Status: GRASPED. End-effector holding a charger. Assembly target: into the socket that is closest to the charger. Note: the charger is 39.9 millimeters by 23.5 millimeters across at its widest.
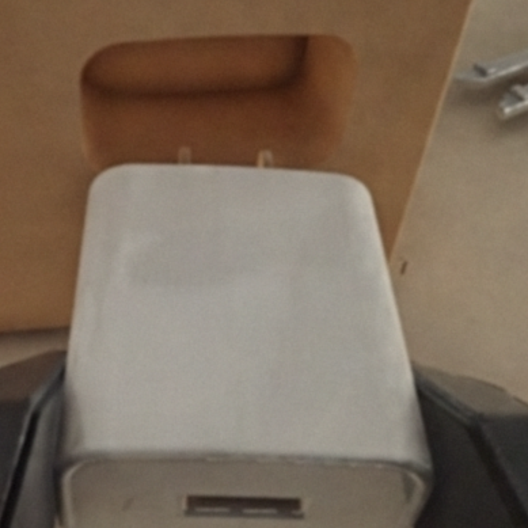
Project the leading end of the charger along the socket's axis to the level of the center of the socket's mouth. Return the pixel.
[220, 147]
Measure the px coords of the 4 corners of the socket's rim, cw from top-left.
[76, 40], [367, 30], [336, 169], [85, 184]
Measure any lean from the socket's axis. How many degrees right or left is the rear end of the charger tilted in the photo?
8° left.
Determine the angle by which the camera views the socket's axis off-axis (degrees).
37°
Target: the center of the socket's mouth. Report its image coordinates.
[219, 111]
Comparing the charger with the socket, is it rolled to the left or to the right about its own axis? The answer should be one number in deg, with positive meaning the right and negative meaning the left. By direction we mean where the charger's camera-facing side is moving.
1
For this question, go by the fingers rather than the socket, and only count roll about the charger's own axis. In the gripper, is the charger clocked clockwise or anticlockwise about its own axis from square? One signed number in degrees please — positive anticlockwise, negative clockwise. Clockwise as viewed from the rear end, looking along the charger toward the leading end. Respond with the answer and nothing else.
0
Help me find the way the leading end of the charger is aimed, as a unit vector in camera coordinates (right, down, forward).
[0.00, -0.72, 0.70]
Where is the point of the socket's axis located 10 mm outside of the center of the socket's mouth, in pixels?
[230, 150]
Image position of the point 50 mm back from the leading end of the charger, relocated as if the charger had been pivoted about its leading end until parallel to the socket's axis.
[298, 422]
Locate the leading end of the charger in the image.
[223, 158]
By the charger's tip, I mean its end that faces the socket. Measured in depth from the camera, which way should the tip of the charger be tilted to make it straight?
Toward the camera
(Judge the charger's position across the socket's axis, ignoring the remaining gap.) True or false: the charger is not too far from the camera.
False
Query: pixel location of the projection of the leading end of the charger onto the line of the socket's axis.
[222, 121]
